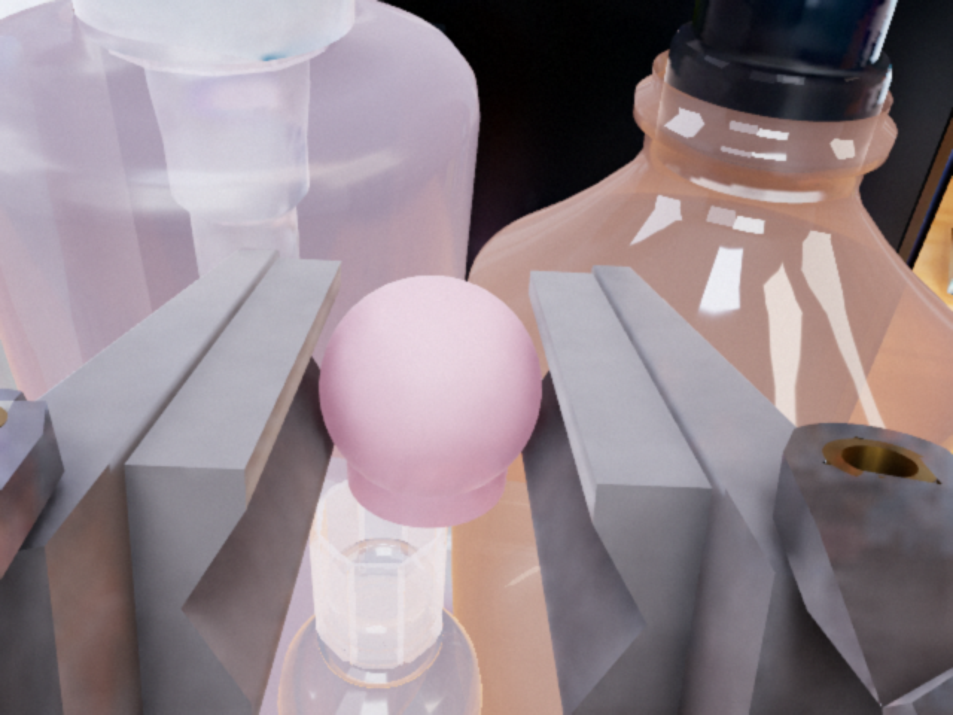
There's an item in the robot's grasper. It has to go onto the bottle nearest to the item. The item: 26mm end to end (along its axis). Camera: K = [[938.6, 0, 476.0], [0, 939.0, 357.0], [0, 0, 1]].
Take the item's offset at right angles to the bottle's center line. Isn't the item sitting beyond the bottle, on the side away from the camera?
No
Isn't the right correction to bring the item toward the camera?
No
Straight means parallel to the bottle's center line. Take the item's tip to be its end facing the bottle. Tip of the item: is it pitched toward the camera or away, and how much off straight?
Toward, 8°
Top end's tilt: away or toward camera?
away
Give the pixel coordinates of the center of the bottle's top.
(380, 517)
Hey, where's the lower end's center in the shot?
(426, 476)
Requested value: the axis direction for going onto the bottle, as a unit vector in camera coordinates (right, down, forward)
[-0.06, 0.78, 0.62]
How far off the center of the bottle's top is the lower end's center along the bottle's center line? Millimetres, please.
11 mm
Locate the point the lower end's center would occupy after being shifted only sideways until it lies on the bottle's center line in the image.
(380, 459)
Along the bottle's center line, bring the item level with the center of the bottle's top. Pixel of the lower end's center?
(424, 535)
